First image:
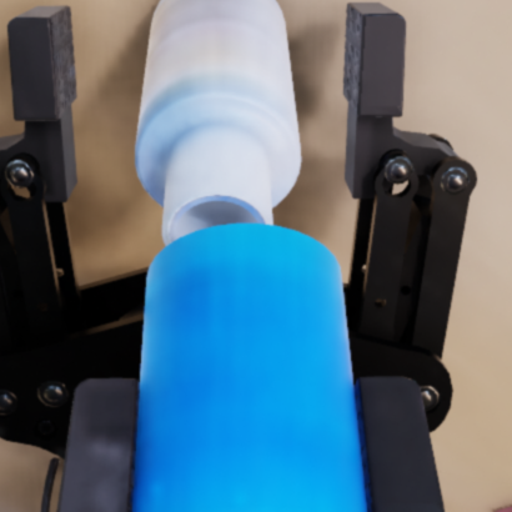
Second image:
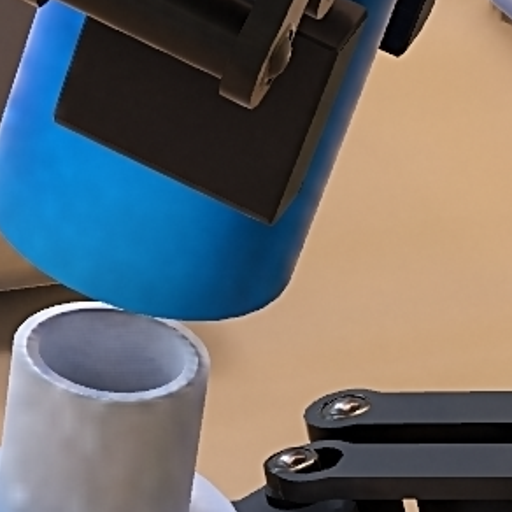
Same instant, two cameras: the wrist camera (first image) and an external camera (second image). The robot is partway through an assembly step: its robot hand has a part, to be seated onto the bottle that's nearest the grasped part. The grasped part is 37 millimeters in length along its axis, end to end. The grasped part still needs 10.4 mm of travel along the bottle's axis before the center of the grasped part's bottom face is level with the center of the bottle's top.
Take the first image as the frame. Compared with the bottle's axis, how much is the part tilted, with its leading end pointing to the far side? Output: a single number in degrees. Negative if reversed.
-10
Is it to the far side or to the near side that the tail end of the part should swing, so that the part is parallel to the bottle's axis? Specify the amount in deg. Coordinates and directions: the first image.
near side, 10 deg
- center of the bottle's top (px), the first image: (217, 233)
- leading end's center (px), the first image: (244, 283)
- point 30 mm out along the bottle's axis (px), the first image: (217, 405)
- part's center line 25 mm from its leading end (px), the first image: (248, 463)
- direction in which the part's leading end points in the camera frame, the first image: [-0.01, -0.80, 0.61]
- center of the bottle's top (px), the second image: (112, 352)
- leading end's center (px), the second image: (139, 221)
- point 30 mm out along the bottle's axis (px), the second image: (155, 22)
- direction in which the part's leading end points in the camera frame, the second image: [-0.31, 0.78, 0.54]
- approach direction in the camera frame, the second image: [-0.14, 0.85, 0.51]
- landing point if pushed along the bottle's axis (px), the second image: (124, 332)
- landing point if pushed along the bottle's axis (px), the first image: (242, 231)
